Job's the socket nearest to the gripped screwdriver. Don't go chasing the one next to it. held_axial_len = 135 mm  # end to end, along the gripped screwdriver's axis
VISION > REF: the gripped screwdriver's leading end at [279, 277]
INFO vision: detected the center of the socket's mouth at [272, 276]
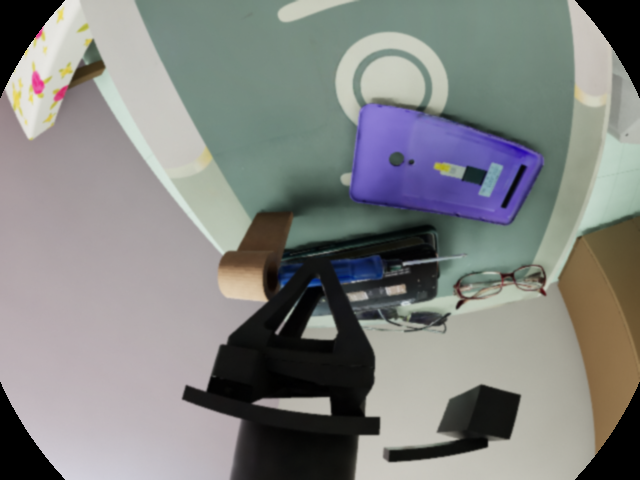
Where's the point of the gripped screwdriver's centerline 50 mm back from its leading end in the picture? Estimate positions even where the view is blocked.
[352, 269]
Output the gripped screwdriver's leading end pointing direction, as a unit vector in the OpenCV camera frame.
[-0.99, 0.11, 0.07]
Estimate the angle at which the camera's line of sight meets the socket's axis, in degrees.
69 degrees
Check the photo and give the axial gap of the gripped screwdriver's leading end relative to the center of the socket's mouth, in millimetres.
2.7 mm
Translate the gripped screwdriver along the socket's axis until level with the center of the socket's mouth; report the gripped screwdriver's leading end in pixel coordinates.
[275, 276]
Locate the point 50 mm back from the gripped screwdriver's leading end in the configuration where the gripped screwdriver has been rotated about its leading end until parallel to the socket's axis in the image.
[353, 279]
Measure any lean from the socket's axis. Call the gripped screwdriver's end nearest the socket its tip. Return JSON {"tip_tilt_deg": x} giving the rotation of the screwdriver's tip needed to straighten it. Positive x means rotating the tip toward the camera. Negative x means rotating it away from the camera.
{"tip_tilt_deg": -5}
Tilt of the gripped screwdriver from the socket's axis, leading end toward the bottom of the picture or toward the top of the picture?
Down
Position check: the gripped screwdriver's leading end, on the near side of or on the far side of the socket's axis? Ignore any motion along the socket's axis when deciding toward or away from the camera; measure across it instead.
Far side
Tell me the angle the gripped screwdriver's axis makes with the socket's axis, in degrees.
9 degrees
